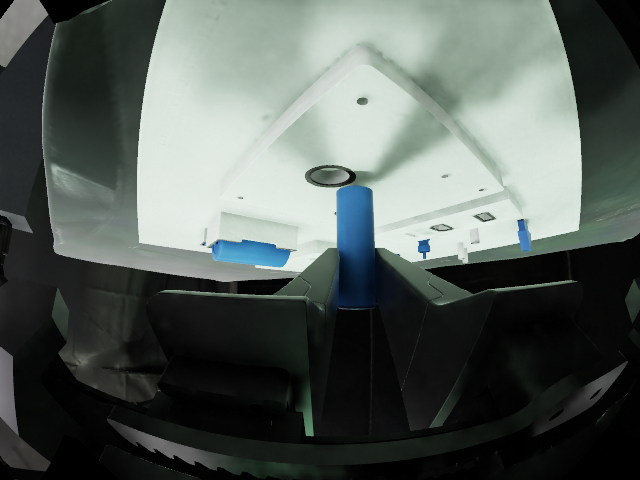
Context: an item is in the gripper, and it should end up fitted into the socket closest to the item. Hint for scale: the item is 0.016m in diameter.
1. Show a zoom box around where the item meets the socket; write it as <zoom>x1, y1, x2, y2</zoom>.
<zoom>240, 150, 440, 350</zoom>
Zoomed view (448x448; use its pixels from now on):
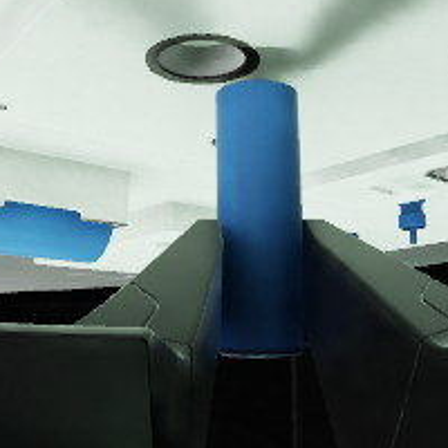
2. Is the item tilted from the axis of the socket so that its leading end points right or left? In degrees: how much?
0°
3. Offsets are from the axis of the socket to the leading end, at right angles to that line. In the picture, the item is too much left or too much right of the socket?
Too much right
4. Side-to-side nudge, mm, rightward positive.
-11 mm
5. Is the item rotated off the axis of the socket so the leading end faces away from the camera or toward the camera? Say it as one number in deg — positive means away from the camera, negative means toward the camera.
-5
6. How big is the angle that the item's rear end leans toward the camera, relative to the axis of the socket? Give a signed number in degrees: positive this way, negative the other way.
-5
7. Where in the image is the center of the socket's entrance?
(201, 61)
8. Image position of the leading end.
(256, 92)
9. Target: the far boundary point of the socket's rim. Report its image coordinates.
(203, 79)
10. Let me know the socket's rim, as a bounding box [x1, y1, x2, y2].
[157, 40, 245, 79]
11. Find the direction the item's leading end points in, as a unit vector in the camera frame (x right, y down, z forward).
[0.00, -0.99, 0.15]
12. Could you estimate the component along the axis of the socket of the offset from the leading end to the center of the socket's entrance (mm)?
6 mm
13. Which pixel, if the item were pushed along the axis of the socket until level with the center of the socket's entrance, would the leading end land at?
(255, 64)
